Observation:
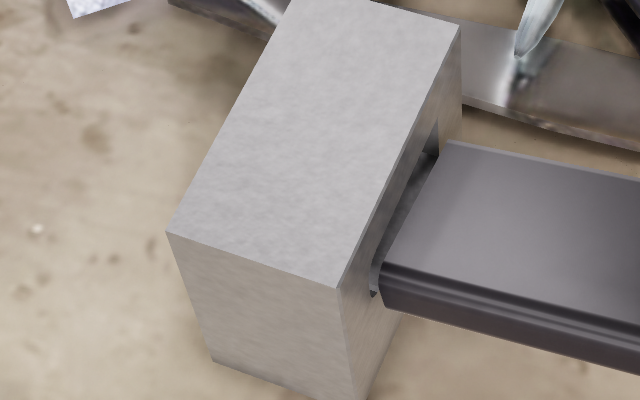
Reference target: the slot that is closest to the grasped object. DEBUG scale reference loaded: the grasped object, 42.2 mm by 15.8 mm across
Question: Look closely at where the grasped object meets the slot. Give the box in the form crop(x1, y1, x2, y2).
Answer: crop(270, 30, 640, 400)
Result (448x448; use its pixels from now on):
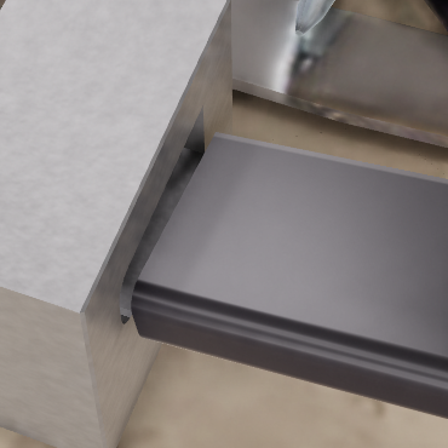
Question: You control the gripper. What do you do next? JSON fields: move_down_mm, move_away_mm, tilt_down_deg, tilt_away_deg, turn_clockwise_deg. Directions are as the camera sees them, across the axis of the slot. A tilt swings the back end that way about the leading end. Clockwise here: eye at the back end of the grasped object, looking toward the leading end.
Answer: {"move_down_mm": -2.7, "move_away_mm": -4.2, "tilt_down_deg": 4, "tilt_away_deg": 10, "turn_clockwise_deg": -4}
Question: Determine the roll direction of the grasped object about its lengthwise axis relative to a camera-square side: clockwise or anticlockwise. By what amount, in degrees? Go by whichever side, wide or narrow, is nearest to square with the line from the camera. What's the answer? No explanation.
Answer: clockwise, 34°
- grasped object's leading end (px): x=180, y=238
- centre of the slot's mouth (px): x=163, y=218
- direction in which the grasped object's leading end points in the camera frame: [-0.87, -0.20, 0.44]
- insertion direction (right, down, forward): [-0.91, -0.29, 0.28]
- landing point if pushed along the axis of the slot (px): x=163, y=233
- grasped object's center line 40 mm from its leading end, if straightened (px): x=380, y=302
